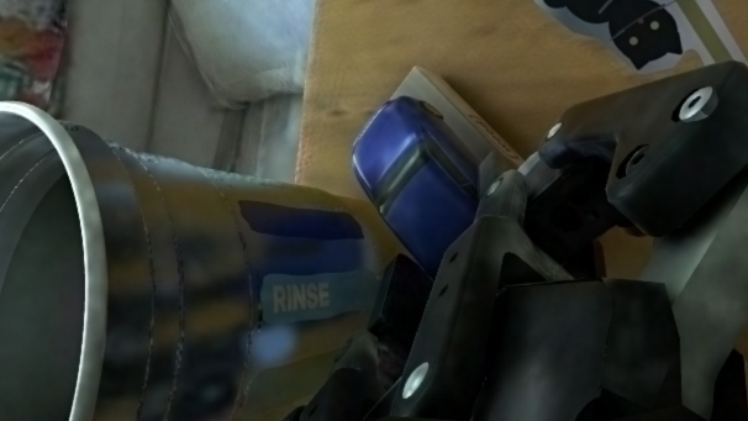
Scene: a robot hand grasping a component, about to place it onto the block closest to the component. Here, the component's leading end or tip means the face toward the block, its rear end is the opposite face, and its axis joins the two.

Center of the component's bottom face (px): (449, 193)
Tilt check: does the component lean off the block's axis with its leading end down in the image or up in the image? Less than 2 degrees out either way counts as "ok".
ok
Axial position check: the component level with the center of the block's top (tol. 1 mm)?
No
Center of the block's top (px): (459, 162)
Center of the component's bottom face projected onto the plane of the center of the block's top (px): (461, 194)
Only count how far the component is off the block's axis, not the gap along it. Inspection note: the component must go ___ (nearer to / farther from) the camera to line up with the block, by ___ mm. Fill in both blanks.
Farther from, 2.8 mm
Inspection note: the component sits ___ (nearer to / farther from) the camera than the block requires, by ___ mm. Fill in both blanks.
Nearer to, 2.8 mm
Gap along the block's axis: 0.71 cm
